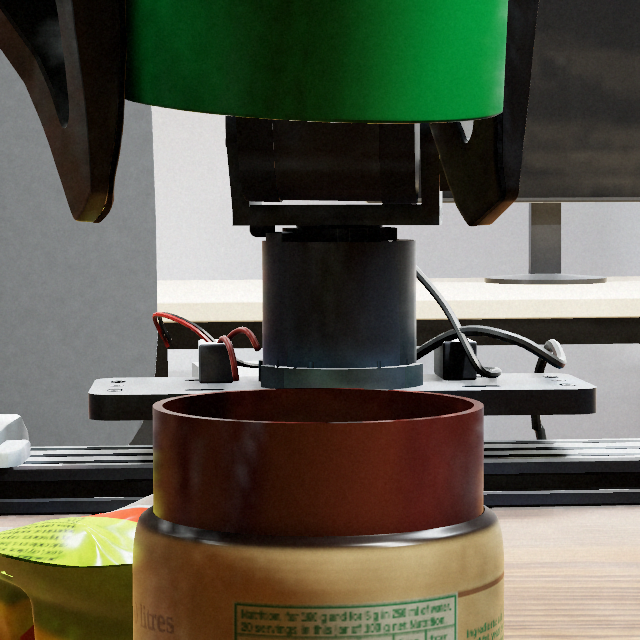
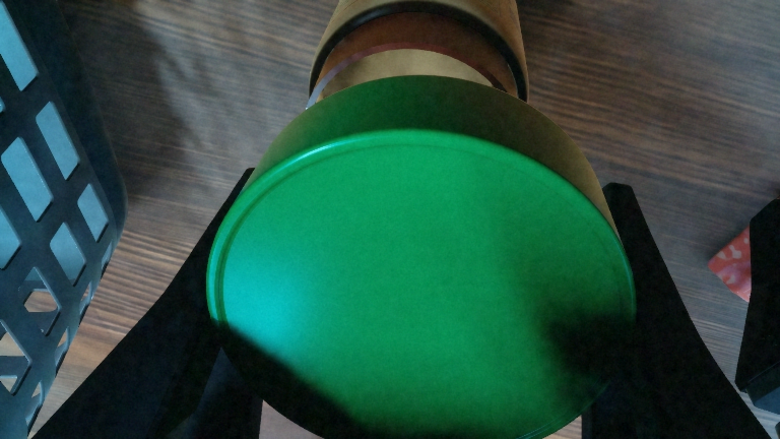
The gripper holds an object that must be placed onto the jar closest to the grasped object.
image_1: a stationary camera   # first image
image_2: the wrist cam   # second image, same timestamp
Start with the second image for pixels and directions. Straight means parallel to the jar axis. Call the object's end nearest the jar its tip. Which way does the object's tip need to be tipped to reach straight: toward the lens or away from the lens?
Toward the lens, by 9°.
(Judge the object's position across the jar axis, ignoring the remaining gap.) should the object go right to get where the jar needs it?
no
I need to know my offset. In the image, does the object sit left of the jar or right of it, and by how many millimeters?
Right of it, 5.0 mm
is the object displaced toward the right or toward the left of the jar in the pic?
toward the right
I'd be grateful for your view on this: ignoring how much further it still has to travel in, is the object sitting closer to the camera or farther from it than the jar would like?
closer
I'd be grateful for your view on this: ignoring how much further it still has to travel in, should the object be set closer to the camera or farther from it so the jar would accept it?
farther
